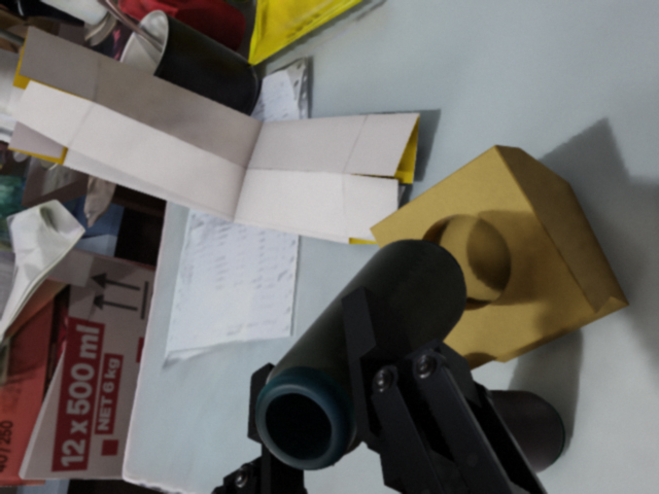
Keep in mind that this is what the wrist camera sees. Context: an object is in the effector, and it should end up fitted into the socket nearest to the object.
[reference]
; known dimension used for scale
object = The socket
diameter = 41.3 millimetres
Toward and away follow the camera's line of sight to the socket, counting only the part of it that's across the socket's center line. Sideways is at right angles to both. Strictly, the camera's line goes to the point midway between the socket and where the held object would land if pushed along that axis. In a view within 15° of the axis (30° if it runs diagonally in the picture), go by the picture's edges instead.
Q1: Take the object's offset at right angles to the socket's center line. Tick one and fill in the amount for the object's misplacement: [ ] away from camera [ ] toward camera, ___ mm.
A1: Away from camera, 4.2 mm
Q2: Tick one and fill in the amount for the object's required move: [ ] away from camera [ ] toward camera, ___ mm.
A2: Toward camera, 4.2 mm
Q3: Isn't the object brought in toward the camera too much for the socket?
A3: No
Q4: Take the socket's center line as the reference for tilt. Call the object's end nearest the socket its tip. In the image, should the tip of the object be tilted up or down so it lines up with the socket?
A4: down
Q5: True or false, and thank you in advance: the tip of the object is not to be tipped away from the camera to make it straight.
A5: True
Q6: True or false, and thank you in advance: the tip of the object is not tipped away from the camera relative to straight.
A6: False
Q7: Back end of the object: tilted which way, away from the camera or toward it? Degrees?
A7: Toward the camera, 6°
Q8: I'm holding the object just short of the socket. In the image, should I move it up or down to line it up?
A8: up
